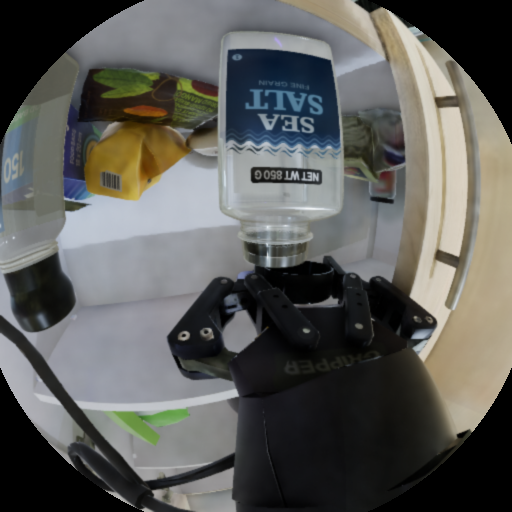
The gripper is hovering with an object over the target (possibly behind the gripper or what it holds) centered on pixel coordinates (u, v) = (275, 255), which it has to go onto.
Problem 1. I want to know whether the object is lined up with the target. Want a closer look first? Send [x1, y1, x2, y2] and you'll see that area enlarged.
[190, 160, 410, 380]
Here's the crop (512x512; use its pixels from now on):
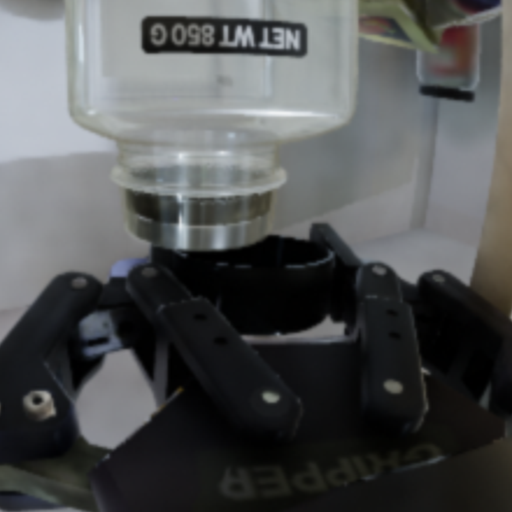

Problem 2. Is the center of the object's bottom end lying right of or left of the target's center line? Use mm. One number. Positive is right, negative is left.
18

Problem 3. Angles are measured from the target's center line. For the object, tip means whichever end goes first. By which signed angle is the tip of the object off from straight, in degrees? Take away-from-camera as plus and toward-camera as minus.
+10°

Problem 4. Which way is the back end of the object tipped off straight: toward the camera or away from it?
The back end is tipped toward the camera.

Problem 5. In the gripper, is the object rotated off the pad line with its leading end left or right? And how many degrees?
0°

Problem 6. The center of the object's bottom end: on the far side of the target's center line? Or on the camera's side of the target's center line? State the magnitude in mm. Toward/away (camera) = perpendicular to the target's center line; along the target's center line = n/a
Unclear from this view: somewhere between 9 mm to the camera's side and 2 mm to the far side. I'd look again from closer, or from another side.

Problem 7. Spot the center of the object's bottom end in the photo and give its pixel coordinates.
(252, 247)

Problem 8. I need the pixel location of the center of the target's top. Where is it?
(197, 223)

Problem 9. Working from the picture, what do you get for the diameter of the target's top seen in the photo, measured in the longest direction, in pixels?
149

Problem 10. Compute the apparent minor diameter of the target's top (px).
49

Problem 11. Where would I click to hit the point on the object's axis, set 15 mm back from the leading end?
(249, 290)

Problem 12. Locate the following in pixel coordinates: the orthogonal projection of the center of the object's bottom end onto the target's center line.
(197, 243)

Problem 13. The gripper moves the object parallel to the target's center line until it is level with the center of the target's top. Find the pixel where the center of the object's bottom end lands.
(253, 226)

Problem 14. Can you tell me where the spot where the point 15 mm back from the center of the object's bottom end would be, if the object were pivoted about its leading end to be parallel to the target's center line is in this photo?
(249, 288)
